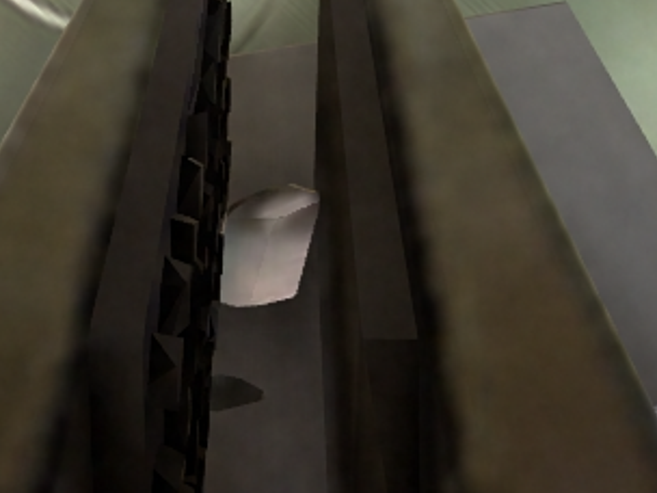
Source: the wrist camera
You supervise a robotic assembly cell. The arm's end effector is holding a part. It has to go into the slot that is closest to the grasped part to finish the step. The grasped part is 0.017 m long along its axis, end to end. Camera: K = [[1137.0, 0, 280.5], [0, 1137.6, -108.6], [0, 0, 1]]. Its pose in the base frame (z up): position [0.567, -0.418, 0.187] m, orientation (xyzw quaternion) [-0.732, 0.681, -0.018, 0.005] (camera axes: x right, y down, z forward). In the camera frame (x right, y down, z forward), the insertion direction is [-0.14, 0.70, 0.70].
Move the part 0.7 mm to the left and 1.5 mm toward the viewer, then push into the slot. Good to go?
Yes. It's already straight, so go ahead.

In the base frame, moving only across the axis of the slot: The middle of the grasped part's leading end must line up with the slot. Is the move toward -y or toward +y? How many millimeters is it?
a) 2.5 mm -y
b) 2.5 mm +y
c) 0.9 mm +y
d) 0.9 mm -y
c

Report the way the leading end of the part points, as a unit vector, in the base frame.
[-0.69, 0.08, -0.72]

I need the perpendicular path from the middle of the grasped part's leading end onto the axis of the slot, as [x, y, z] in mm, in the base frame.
[-1.0, 0.9, 1.0]

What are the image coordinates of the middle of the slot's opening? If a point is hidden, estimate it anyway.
x=218, y=393

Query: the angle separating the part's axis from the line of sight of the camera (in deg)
26.2°

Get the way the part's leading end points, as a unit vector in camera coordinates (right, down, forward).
[-0.14, 0.70, 0.70]

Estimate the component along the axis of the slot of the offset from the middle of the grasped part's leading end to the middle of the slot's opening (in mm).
16.3 mm

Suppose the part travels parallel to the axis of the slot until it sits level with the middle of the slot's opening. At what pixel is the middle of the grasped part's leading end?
x=229, y=378

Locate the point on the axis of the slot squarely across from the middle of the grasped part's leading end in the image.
x=237, y=314
